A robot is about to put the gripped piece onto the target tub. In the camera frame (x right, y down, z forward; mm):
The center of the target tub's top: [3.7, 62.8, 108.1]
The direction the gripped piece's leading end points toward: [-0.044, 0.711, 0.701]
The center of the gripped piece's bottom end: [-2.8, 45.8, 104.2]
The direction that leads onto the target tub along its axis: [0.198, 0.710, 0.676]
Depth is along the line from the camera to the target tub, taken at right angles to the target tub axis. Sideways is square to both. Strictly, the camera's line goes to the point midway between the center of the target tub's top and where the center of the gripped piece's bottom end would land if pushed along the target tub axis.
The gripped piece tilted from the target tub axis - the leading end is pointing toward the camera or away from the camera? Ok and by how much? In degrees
8° away
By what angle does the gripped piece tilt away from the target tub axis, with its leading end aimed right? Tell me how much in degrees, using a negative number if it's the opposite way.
-12
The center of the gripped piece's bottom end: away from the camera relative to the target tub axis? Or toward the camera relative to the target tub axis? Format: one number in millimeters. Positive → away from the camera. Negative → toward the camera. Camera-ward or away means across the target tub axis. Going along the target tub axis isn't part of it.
+9.5
